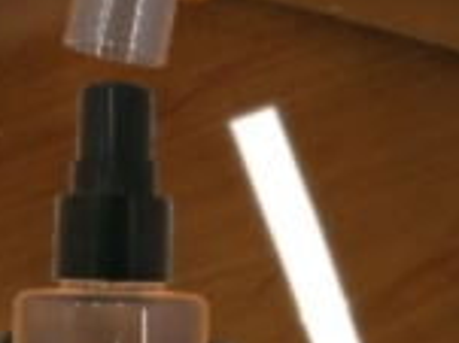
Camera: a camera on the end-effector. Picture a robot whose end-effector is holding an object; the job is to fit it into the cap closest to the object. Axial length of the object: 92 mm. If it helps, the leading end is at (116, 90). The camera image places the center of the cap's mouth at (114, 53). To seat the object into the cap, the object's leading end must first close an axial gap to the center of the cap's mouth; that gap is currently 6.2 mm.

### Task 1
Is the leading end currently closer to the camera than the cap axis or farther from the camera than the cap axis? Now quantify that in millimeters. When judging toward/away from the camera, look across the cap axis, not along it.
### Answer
Unclear from this view: somewhere between 1 mm farther and 18 mm farther. I'd look again from closer, or from another side.
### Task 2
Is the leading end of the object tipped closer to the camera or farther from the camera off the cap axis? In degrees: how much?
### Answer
10 deg farther
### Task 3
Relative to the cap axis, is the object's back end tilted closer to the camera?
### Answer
Yes
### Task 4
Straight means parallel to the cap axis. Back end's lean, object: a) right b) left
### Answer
a
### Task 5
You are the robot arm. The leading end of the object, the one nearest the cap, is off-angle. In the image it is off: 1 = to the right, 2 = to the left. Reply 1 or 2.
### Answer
2
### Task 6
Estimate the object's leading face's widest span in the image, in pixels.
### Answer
75
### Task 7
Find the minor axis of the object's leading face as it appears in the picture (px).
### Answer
20
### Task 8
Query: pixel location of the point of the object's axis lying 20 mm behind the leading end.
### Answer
(114, 191)
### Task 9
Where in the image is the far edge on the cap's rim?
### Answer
(113, 59)
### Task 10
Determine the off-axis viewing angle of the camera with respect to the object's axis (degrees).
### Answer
75
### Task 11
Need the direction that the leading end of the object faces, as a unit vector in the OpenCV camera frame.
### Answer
[0.03, -0.99, 0.11]
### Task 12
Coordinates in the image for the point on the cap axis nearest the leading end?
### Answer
(107, 85)
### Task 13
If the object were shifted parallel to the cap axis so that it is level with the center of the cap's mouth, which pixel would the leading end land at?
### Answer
(122, 60)
